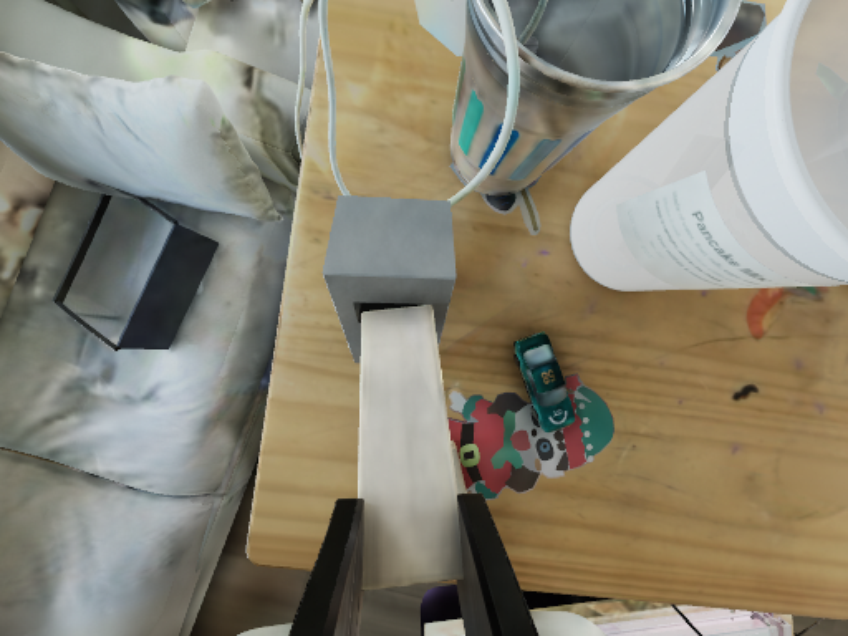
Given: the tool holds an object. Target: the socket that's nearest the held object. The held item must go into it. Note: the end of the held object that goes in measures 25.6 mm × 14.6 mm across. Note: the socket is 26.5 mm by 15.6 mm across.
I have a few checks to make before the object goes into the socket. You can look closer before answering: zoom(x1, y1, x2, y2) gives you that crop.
zoom(110, 130, 610, 630)
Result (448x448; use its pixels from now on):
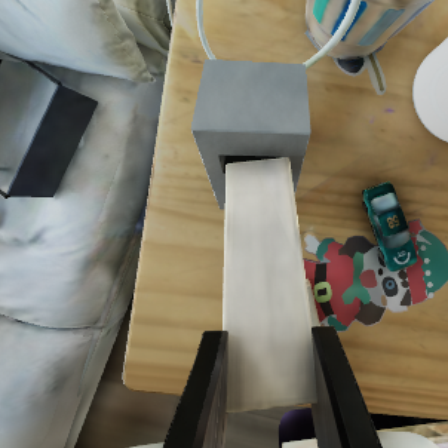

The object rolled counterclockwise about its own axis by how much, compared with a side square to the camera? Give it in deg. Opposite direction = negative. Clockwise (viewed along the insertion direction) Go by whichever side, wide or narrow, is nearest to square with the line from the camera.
5

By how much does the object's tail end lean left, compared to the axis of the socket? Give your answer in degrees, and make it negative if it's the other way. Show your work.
Leading end at (259, 169)
50 mm back along its center line: (267, 298)
If it were straight, that would be at (254, 300)
The difference has a component of 12.4 px right
At about 3.07 px/mm, that's 12.4 / 3.07 = 4.0 mm
Its tail end leans asin(4.0 / 50) = 5° that way, so its leading end points left
So: -5

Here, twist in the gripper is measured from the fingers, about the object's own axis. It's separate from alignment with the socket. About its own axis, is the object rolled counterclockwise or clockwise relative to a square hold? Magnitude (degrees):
Counterclockwise, 5 deg

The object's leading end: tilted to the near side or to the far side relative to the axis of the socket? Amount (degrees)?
Far side, 4 deg

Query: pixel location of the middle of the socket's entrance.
(251, 165)

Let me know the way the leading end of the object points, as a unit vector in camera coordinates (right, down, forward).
[-0.09, -0.83, 0.55]

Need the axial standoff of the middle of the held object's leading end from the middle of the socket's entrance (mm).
3.6 mm

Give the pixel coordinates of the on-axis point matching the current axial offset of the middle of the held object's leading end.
(250, 172)

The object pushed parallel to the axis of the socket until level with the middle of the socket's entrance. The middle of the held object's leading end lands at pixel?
(259, 162)
